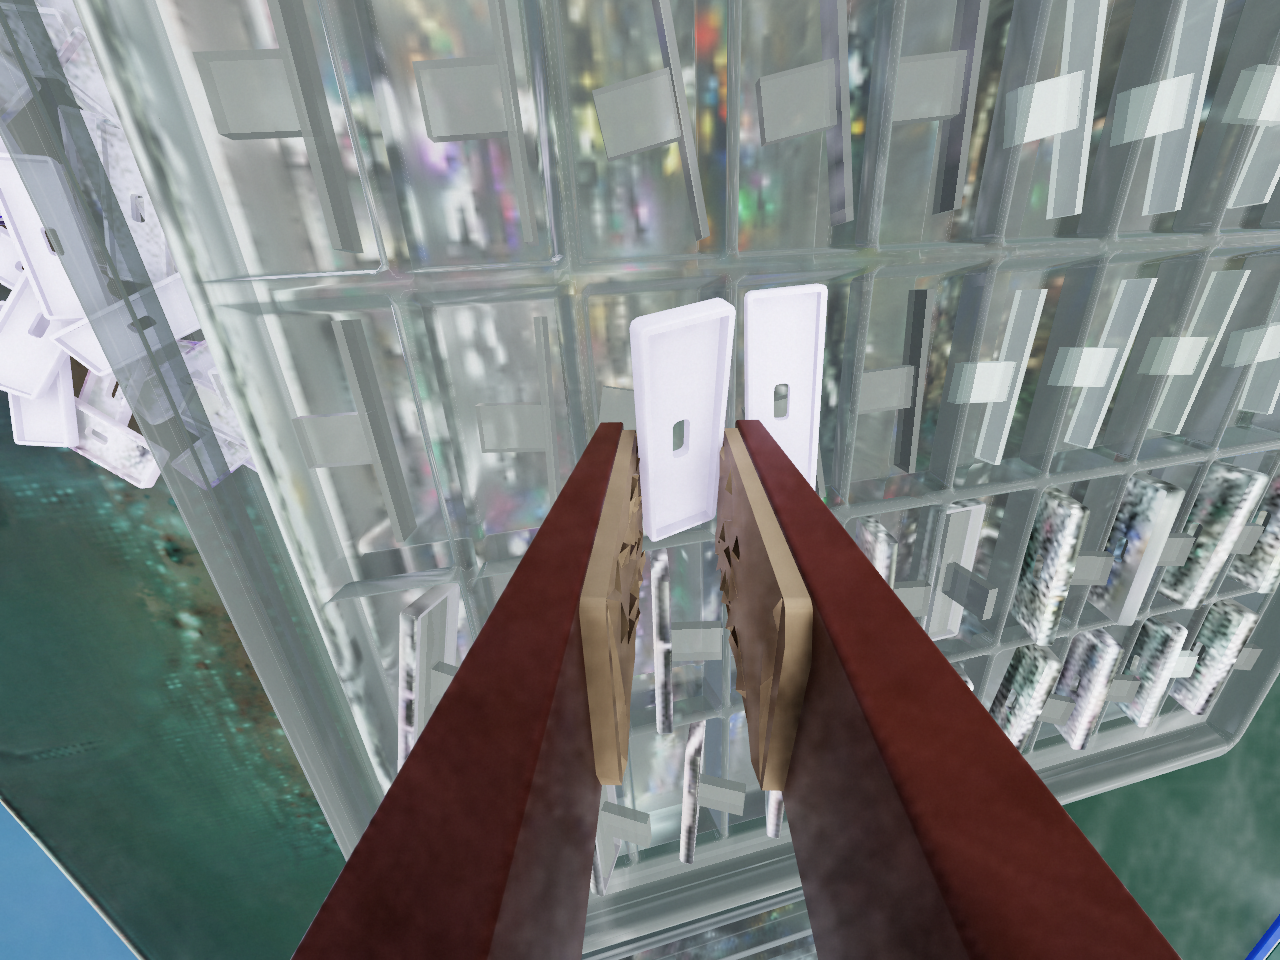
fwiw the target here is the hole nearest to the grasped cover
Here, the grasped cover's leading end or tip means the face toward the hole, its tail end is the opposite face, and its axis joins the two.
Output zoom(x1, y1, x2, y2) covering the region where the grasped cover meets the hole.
zoom(400, 90, 930, 620)
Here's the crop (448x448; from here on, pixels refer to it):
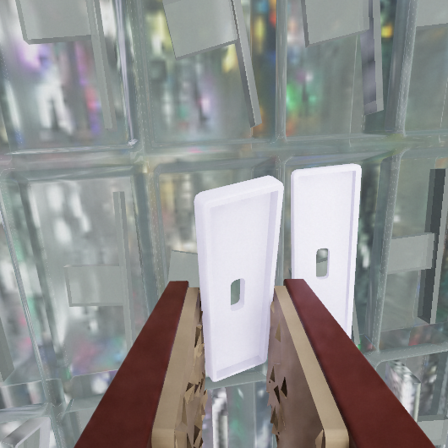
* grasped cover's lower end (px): (233, 289)
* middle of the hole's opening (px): (221, 280)
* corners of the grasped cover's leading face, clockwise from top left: (191, 192), (272, 172), (259, 351), (205, 372)
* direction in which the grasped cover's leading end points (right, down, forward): [-0.41, -0.62, 0.67]
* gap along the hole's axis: 8.9 mm
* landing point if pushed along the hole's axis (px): (219, 277)
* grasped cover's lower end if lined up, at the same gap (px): (235, 292)
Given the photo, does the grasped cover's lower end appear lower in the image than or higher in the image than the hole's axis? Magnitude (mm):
higher, 0.5 mm
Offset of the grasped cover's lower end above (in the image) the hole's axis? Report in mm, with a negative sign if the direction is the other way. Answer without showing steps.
0.5
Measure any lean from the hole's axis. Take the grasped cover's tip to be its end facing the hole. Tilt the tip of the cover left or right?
Right
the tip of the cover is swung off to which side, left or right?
left
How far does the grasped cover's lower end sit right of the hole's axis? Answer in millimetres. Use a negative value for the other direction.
-0.3
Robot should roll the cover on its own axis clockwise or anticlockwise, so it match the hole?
clockwise
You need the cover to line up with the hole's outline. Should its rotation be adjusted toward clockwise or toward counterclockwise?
It should be adjusted toward clockwise.
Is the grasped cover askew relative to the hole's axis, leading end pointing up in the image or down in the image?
up
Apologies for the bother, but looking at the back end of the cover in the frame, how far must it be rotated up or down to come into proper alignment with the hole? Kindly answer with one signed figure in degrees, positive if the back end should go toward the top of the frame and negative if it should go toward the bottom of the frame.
+20°
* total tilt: 24°
